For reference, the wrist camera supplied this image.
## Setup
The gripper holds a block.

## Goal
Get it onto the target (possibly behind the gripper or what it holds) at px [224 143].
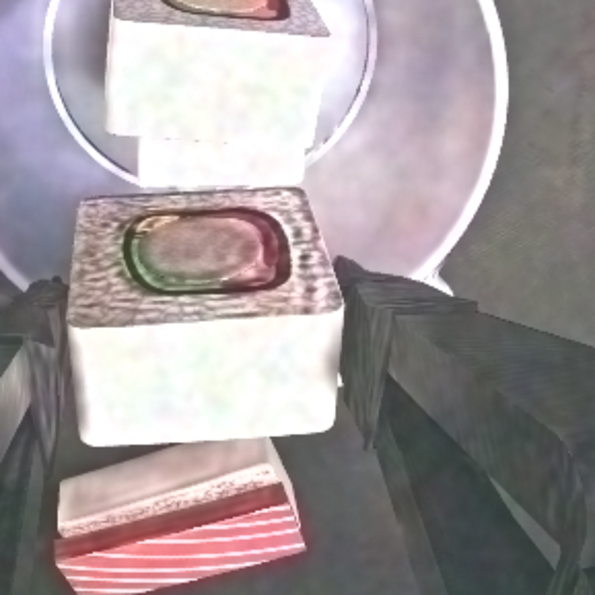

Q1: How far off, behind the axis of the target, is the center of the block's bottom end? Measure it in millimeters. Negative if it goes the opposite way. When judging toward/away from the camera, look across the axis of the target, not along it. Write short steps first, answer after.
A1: Leading end at (193, 245), target at (224, 143)
Gap along the axis ≈ 48.6 mm
Pushed straight on, it lands at (178, 124)
Its miss has a component of 26.0 px toward the viewer
Scale that way ≈ 4.19 px/mm
Offset = 26.0 / 4.19 = 6.2 mm
So: -6.2
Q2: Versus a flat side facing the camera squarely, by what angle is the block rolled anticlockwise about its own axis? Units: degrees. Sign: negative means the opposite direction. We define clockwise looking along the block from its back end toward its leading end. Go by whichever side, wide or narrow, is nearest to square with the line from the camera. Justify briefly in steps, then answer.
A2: Across its leading end, its midline runs from (85, 250) to (300, 239)
Square to the camera, that would run from (86, 258) to (300, 230)
So it's rolled about 5° clockwise
So: -5
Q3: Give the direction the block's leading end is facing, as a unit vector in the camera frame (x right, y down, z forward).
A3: [-0.06, -0.44, 0.90]
